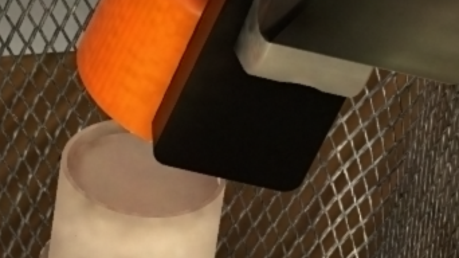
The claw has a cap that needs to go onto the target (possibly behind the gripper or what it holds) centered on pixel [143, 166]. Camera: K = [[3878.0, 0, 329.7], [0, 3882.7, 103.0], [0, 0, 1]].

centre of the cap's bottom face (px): (167, 85)
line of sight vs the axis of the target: 54 degrees
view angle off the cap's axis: 53 degrees
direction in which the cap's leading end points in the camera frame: [-0.39, 0.71, 0.59]
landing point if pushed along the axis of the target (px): (156, 173)
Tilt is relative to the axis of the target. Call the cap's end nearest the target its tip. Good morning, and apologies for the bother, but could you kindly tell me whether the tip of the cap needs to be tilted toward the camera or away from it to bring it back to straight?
Toward
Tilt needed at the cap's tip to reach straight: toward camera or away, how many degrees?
Toward, 4°
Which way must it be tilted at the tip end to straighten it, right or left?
right
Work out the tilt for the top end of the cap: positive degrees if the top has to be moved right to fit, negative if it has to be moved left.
-15°
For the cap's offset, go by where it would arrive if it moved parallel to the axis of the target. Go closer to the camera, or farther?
Farther.
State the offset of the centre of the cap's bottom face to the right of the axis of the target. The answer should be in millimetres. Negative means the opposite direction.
+1.9
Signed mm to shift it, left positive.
1.9 mm
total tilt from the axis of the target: 16 degrees
